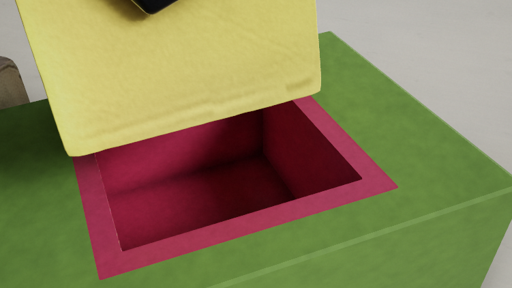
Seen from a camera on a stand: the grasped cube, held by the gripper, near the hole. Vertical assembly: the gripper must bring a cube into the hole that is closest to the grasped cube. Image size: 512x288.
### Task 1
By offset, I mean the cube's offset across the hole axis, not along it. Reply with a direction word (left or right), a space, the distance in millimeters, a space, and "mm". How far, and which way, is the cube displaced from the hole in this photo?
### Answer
left 7.2 mm
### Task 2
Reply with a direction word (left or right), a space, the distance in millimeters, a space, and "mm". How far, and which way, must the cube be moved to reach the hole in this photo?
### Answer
right 7.2 mm
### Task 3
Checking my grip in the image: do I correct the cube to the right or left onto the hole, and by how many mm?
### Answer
Right, 7.2 mm
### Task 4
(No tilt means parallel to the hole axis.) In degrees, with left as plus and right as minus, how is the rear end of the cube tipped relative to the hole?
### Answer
+5°
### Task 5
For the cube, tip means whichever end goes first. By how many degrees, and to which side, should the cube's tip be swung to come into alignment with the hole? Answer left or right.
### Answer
5 degrees, left
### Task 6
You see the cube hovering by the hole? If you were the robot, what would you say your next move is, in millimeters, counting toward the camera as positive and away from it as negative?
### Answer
+9.6 mm
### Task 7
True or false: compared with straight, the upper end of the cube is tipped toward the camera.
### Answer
False
